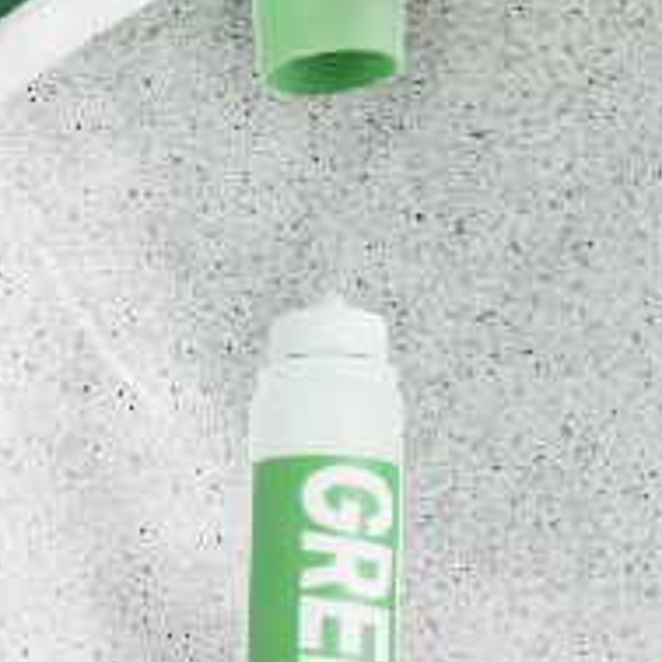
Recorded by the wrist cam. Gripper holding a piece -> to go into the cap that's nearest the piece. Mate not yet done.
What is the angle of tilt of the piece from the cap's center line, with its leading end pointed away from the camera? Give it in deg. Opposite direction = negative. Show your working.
If it were straight, the piece would be seen about 80° from end-on
It's seen about 73° from end-on
Its tail end leans 80 - 73 = 7° nearer to the camera, so its leading end points further from the camera
Answer: +7
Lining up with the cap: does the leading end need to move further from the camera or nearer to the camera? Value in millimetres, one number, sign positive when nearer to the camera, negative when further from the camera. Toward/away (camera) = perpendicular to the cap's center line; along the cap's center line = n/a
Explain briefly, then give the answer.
Leading end at (329, 292), cap at (330, 73)
Gap along the axis ≈ 22.7 mm
Pushed straight in, it lands at (321, 97)
Its miss has a component of 23.2 px further from the camera
Scale that way ≈ 2.75 px/mm
Offset = 23.2 / 2.75 = 8.4 mm
Answer: +8.4
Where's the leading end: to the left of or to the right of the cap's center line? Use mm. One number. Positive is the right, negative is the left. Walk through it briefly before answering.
Leading end at (329, 292), cap at (330, 73)
Gap along the axis ≈ 22.7 mm
Pushed straight in, it lands at (321, 97)
Its miss has a component of 10.3 px to the left
Scale that way ≈ 8.92 px/mm
Offset = 10.3 / 8.92 = 1.2 mm
Answer: -1.2
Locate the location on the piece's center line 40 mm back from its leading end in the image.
(319, 630)
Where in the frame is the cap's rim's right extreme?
(397, 65)
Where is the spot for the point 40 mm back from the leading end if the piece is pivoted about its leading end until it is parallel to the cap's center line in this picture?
(343, 630)
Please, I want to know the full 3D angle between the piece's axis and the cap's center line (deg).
8°
